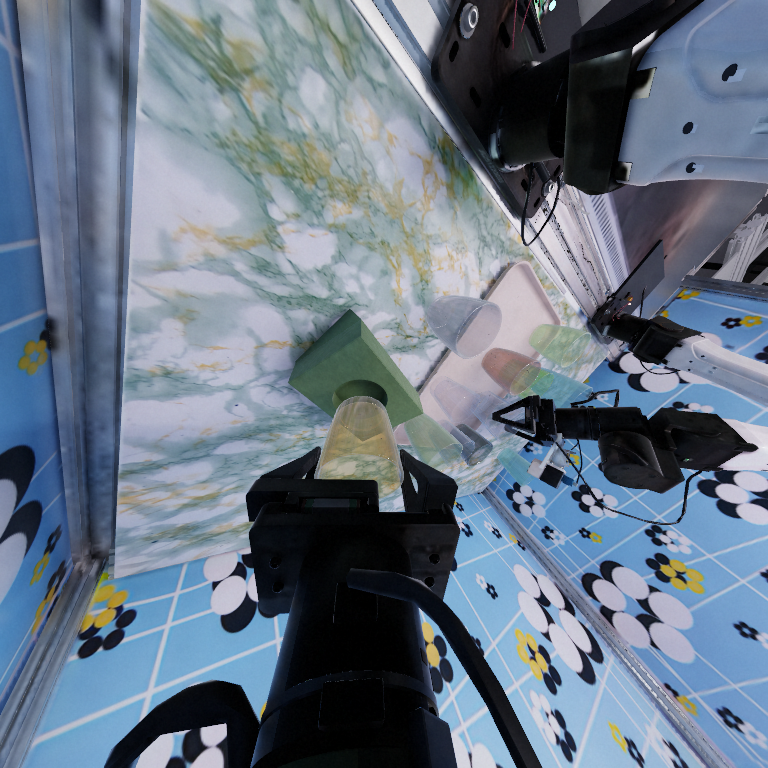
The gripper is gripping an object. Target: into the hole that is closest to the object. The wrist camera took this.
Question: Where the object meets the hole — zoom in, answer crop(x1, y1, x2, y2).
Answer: crop(290, 360, 460, 530)
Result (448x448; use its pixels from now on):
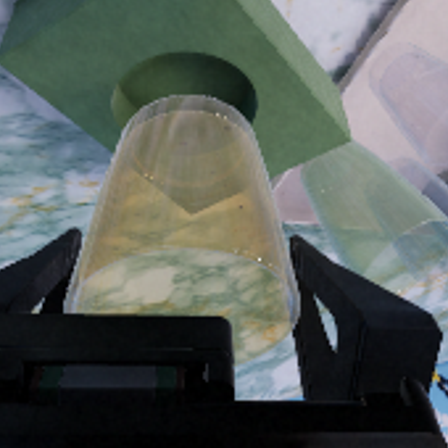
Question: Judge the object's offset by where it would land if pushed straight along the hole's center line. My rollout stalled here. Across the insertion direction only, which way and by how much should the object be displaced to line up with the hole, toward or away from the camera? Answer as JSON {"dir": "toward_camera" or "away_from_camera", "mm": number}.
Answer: {"dir": "away_from_camera", "mm": 3.5}
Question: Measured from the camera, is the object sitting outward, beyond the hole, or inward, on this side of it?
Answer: Inward
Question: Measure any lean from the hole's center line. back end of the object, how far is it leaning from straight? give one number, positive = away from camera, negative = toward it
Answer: -3°
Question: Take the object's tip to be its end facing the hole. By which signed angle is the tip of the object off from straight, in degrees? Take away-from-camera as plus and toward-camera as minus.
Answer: +3°
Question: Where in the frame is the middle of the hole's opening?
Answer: (185, 107)
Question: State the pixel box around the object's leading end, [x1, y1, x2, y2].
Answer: [123, 92, 252, 185]
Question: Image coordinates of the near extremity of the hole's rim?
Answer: (185, 51)
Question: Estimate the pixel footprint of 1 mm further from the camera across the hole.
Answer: 1.6
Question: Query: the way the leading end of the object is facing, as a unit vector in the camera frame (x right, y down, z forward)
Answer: [-0.07, -0.60, 0.80]
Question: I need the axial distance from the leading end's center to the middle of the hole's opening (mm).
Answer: 24.2
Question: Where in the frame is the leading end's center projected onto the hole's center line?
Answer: (185, 147)
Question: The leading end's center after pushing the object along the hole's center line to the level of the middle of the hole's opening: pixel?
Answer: (188, 102)
